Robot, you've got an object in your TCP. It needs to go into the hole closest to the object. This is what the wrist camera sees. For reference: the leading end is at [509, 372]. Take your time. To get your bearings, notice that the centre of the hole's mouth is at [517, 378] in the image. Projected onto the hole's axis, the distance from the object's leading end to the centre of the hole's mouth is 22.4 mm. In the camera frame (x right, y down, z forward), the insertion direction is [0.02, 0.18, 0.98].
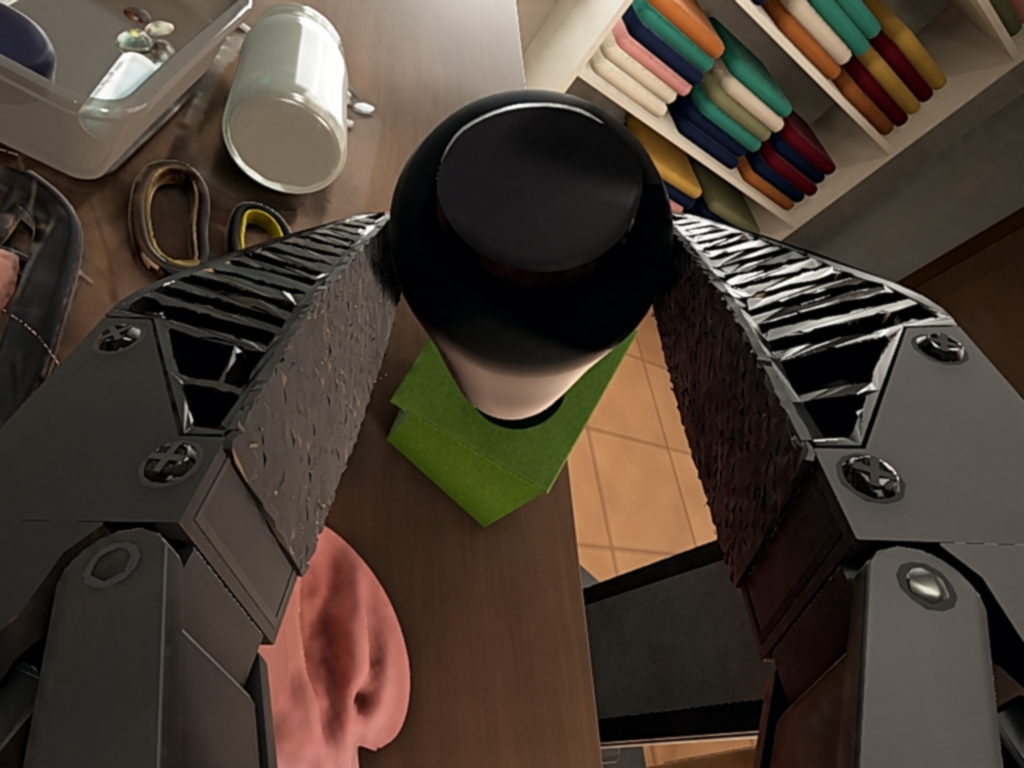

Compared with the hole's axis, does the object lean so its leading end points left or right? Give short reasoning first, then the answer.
Leading end at [509, 372]
50 mm back along its center line: [515, 336]
If it were straight, that would be at [504, 337]
The difference has a component of 10.1 px right
At about 3.42 px/mm, that's 10.1 / 3.42 = 3.0 mm
Its back end leans asin(3.0 / 50) = 3° that way, so its leading end points left
So: left
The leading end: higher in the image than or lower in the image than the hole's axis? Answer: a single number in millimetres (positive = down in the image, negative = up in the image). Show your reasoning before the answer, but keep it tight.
Leading end at [509, 372], hole at [517, 378]
Gap along the axis ≈ 22.4 mm
Pushed straight in, it lands at [511, 382]
Its miss has a component of 4.4 px down in the image
Scale that way ≈ 2.32 px/mm
Offset = 4.4 / 2.32 = 1.9 mm
So: 1.9
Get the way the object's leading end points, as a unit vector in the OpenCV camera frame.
[-0.04, 0.19, 0.98]
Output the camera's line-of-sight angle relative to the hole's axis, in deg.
11
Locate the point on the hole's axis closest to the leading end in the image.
[516, 367]
